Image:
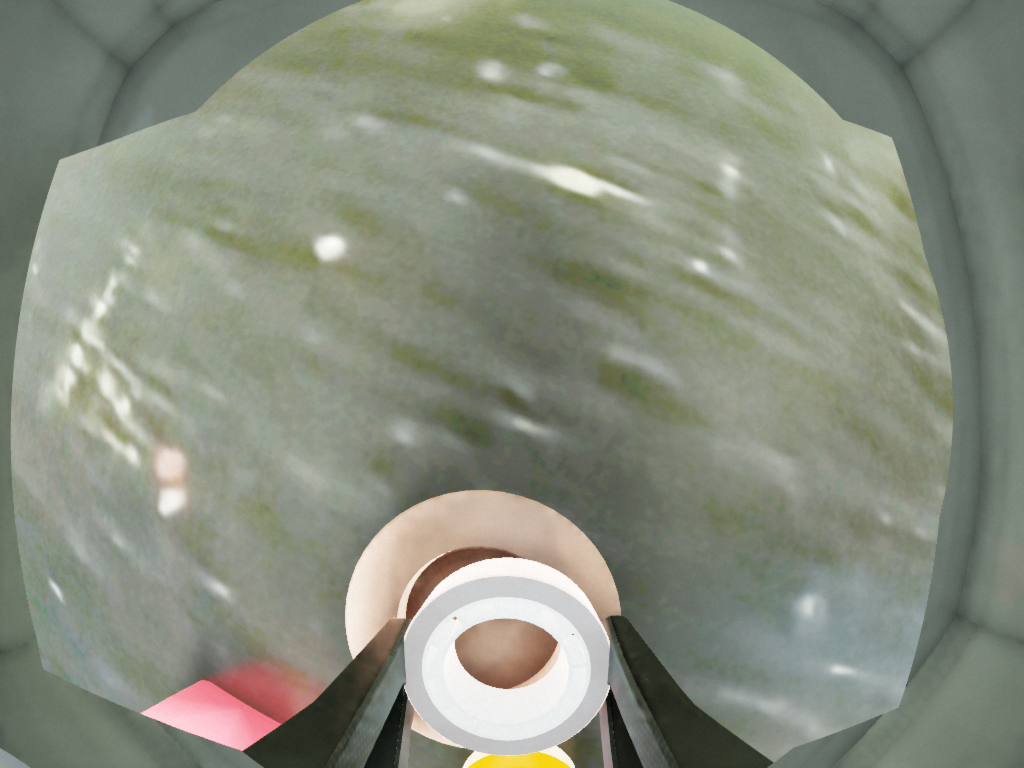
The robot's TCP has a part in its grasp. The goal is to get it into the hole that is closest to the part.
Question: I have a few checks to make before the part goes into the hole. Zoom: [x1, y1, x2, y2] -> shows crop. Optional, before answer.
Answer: [310, 428, 650, 768]
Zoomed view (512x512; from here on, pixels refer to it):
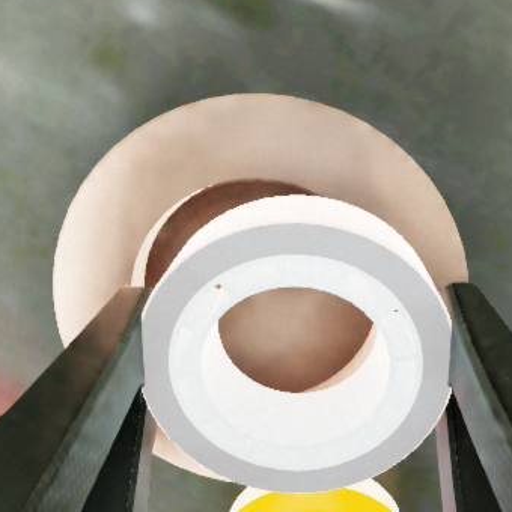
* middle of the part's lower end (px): [297, 325]
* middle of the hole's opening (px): [256, 301]
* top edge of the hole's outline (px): [256, 178]
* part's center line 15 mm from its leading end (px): [295, 363]
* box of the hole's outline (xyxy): [130, 178, 384, 415]
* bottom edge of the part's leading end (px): [298, 439]
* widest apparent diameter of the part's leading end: 276 px
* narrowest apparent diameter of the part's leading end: 243 px
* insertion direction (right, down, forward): [0.01, 0.30, 0.95]
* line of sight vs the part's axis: 22 deg
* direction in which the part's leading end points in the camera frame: [0.01, 0.18, 0.98]
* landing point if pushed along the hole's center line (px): [299, 305]
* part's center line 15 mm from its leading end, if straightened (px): [295, 351]

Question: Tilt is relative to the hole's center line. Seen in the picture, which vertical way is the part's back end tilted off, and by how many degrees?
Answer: Down, 7°

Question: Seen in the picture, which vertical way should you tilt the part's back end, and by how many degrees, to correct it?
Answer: Up, 7°

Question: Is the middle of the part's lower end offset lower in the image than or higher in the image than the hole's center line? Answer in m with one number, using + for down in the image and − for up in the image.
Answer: 0.001

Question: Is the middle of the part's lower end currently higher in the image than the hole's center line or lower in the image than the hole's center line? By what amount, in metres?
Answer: lower, 0.001 m
